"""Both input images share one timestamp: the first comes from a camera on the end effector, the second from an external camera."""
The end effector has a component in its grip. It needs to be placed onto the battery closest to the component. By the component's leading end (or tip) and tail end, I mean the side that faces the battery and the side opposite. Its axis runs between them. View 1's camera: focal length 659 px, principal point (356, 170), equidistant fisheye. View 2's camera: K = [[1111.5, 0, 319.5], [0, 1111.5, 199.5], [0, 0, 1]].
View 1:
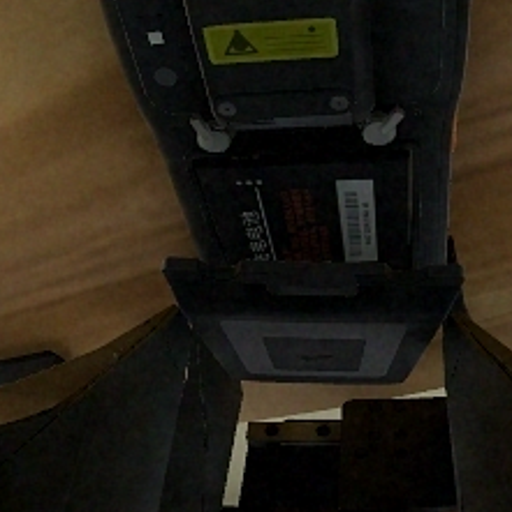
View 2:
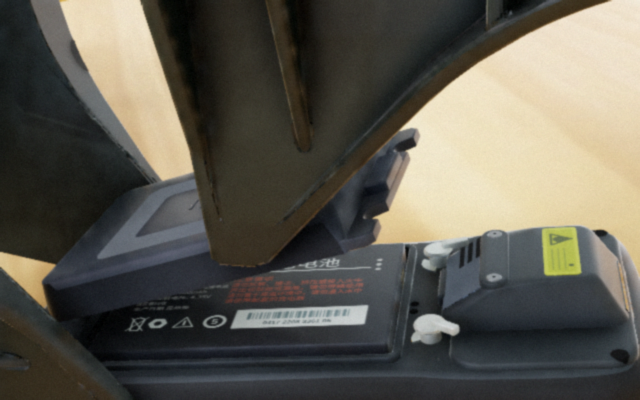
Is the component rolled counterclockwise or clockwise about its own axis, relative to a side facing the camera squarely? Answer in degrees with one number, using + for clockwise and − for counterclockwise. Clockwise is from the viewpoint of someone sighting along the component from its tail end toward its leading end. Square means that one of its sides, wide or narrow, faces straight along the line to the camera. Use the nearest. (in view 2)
28
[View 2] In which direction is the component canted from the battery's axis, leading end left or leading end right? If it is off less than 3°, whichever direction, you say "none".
Right
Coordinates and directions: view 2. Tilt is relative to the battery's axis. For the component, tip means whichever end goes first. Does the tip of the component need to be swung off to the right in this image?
No.
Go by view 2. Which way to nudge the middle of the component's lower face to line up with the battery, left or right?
Right
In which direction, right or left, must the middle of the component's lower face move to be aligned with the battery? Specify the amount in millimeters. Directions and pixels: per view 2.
Right, 2.3 mm
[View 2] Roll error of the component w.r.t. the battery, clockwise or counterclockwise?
Clockwise
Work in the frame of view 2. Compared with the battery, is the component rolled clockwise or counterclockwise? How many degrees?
Clockwise, 6°
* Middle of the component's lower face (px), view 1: (316, 323)
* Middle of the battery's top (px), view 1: (316, 259)
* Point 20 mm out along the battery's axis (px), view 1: (313, 324)
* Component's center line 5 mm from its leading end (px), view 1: (315, 342)
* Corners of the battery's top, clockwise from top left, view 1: (191, 169), (410, 160), (409, 323), (250, 326)
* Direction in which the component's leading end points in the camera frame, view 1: [0.01, -0.88, 0.48]
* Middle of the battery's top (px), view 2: (253, 292)
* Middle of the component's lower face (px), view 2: (231, 229)
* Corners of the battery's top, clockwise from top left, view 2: (143, 254), (405, 238), (388, 340), (83, 352)
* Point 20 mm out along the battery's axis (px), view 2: (239, 222)
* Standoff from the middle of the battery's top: 18.4 mm
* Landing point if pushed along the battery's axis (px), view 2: (243, 293)
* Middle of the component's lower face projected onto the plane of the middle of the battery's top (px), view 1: (318, 263)
